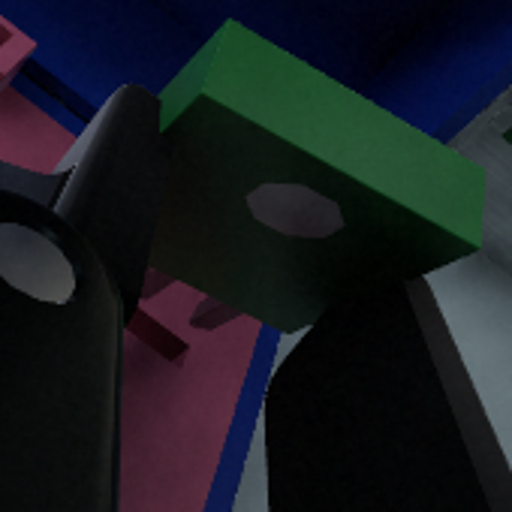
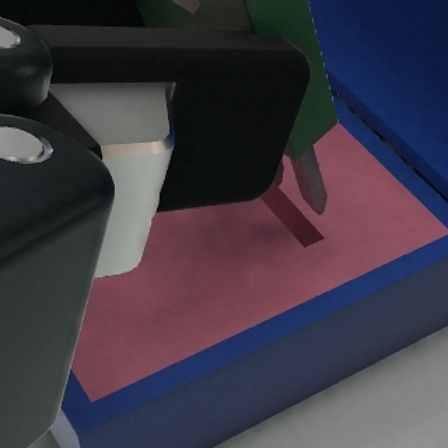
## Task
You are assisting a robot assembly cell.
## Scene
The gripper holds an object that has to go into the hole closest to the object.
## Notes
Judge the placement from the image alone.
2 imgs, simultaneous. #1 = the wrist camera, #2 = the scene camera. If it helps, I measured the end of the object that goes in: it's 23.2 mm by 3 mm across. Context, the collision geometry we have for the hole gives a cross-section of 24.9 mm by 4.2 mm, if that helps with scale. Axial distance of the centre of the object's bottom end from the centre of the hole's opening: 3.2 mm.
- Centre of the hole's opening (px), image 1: (116, 305)
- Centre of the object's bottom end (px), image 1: (130, 293)
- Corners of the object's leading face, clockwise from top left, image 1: (62, 252), (200, 318), (196, 331), (56, 265)
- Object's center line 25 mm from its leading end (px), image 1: (212, 235)
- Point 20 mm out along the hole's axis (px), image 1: (196, 232)
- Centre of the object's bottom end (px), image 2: (277, 183)
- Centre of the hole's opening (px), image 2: (273, 197)
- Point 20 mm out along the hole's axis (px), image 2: (275, 101)
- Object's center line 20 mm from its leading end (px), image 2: (247, 97)
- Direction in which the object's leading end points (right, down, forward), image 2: [0.19, 0.53, 0.82]
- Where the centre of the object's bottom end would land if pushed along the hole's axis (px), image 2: (277, 197)
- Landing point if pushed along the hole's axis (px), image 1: (119, 303)
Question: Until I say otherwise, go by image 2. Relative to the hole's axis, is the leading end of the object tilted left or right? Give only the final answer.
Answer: Right
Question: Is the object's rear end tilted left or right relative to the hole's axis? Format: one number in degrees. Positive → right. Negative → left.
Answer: -13.6
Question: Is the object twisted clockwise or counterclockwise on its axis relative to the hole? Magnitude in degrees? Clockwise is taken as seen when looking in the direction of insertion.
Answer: Counterclockwise, 10.7 degrees
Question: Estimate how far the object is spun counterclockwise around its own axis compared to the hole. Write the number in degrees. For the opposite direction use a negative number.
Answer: +10.7
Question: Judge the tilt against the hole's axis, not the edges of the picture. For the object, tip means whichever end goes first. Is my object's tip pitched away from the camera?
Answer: Yes.
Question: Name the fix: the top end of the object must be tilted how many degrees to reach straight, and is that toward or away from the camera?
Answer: 7.8 degrees away from the camera
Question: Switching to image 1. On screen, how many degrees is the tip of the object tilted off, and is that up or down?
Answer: 3.4°, up
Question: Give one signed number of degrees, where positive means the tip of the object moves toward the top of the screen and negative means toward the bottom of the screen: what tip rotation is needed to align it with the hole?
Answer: -3.4
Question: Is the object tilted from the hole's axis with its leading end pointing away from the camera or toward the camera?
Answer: Away
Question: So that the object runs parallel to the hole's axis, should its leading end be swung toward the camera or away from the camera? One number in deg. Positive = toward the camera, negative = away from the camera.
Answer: +15.2
